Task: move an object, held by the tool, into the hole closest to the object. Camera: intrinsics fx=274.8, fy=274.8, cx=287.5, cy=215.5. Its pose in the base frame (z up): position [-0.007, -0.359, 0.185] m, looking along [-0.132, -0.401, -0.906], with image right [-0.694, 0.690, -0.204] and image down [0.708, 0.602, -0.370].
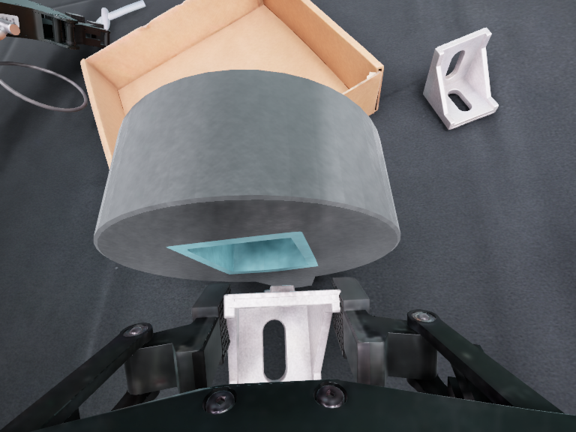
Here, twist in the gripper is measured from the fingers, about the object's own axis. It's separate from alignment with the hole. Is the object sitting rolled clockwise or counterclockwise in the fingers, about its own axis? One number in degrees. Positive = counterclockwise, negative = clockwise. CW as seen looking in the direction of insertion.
-8.6

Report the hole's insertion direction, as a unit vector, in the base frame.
[-0.67, -0.74, 0.00]

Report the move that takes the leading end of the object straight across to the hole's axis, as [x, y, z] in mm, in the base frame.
[5.6, -5.1, 0.1]

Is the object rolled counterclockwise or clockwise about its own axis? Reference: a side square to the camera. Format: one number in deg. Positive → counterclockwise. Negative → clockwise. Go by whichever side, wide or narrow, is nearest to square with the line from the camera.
-5.9

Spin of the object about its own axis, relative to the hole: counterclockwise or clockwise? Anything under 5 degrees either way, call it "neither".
clockwise

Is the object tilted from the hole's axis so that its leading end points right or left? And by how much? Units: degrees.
left, 0.3 degrees

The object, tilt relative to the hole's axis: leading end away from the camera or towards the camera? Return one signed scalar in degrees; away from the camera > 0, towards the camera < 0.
-5.8

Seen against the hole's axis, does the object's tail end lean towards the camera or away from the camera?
away

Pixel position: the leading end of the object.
[276, 287]

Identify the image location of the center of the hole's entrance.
[256, 258]

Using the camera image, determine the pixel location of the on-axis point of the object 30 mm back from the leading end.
[279, 380]

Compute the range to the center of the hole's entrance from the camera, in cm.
10.9 cm

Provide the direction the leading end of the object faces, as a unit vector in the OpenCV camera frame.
[-0.05, -0.96, 0.29]

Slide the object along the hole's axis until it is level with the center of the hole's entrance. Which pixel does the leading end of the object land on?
[275, 257]

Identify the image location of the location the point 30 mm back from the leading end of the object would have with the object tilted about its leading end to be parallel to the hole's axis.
[279, 382]
